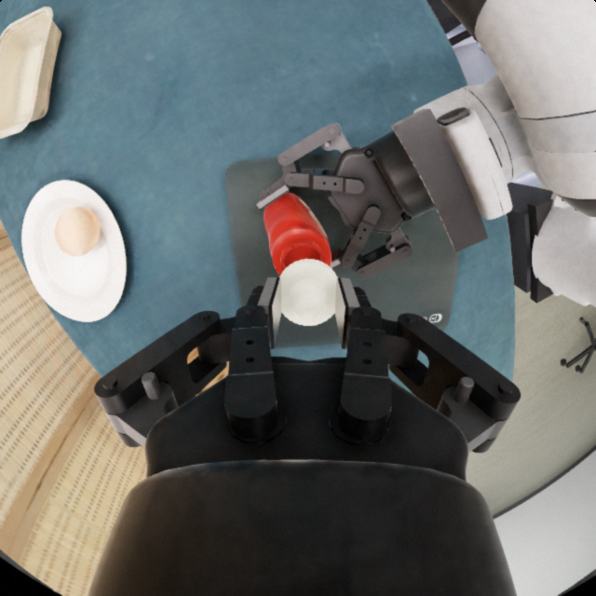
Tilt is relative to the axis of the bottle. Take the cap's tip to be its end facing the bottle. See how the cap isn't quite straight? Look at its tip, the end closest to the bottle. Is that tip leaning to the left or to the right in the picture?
Right
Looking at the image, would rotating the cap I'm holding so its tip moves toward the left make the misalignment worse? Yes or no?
No
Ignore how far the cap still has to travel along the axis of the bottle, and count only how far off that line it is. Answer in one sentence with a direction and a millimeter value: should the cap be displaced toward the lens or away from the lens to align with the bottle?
It should be displaced 9 mm toward the lens.
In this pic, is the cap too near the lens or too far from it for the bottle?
Too far
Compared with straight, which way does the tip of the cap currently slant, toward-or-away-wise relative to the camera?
Away from the camera
